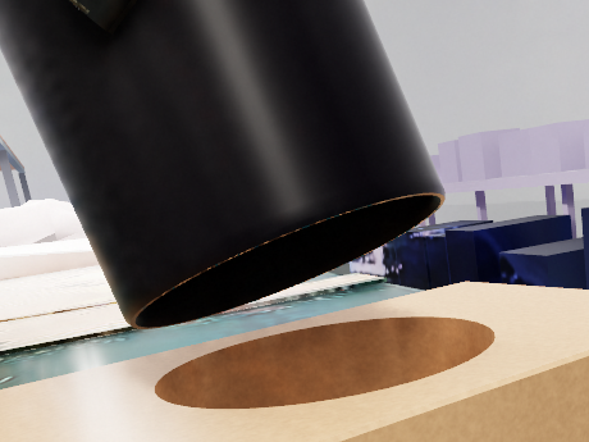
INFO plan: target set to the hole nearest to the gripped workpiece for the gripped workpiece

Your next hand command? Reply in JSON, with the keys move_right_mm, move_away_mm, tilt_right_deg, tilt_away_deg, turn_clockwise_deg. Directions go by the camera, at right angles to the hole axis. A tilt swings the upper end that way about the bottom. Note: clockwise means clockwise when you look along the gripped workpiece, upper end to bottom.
{"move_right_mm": 3.5, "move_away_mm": -1.3, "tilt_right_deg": 14, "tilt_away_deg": -14, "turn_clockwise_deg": 0}
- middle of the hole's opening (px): (329, 353)
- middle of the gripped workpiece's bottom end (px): (294, 264)
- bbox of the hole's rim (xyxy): [154, 316, 494, 408]
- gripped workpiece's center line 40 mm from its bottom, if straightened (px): (253, 28)
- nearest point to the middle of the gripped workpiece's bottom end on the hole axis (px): (313, 262)
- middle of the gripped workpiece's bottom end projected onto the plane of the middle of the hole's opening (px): (310, 355)
